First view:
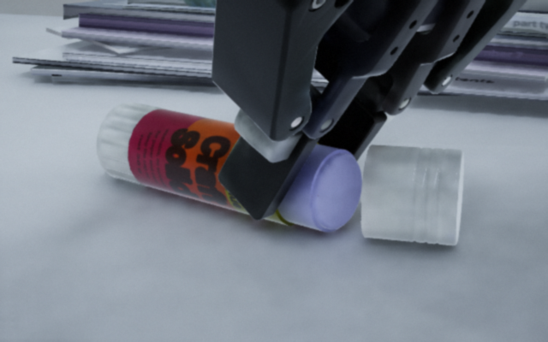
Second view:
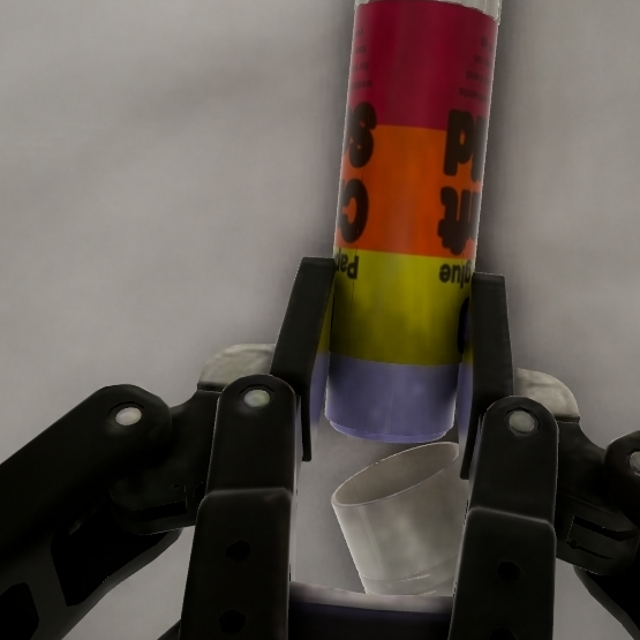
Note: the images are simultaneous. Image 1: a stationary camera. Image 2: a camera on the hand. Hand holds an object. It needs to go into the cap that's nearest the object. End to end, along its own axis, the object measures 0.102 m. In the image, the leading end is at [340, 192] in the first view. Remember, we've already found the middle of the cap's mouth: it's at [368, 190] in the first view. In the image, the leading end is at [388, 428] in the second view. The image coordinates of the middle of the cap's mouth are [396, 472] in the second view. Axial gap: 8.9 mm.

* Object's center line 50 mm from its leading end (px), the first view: [225, 164]
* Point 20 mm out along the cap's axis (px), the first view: [305, 186]
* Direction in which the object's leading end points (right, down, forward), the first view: [0.76, 0.18, -0.62]
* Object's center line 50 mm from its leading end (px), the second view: [410, 188]
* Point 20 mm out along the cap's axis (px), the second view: [361, 382]
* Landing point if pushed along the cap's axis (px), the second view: [403, 467]
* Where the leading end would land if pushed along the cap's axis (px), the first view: [368, 194]

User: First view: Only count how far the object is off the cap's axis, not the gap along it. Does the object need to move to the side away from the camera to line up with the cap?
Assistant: No

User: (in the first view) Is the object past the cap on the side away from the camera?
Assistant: Yes

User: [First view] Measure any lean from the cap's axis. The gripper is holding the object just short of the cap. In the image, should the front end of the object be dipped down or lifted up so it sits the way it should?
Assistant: up

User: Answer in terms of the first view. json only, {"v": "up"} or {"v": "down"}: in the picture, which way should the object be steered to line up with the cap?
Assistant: {"v": "up"}

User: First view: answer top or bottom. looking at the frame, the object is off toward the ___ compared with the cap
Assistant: bottom

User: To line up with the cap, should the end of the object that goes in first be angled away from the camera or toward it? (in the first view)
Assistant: away
